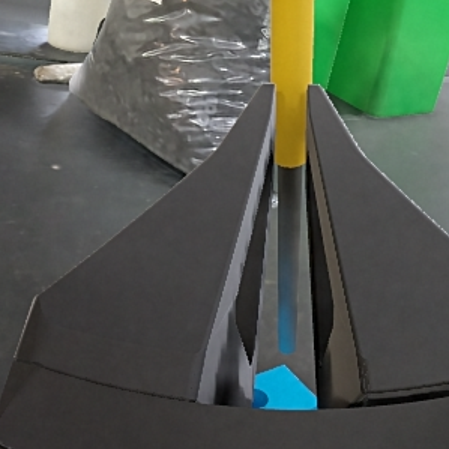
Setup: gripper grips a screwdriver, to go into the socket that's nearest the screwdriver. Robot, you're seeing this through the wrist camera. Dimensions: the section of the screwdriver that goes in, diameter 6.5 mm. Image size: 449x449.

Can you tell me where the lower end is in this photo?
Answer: (287, 348)

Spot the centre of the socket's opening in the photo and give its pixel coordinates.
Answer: (254, 398)

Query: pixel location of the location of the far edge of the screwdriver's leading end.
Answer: (288, 341)

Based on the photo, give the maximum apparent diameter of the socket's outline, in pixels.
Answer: 28 px

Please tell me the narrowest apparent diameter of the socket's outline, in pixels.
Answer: 19 px

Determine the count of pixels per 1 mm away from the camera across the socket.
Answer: 1.9

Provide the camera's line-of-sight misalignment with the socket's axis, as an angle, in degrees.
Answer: 35.0°

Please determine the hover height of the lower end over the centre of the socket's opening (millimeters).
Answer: 23 mm

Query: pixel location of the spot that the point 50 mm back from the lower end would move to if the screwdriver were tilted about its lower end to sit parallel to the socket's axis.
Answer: (314, 254)

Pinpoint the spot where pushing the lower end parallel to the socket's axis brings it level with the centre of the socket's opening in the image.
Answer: (276, 381)

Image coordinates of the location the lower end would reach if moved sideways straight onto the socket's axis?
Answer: (263, 365)

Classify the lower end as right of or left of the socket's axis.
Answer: right

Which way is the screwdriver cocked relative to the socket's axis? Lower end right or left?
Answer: right

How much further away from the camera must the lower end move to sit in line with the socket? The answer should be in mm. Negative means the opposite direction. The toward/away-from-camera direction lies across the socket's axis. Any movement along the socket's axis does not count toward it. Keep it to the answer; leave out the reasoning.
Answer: -12

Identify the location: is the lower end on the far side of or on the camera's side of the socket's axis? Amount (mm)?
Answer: far side, 12 mm

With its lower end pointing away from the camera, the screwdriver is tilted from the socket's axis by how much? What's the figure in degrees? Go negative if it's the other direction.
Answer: 10.1

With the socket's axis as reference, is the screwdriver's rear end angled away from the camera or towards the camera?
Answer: towards
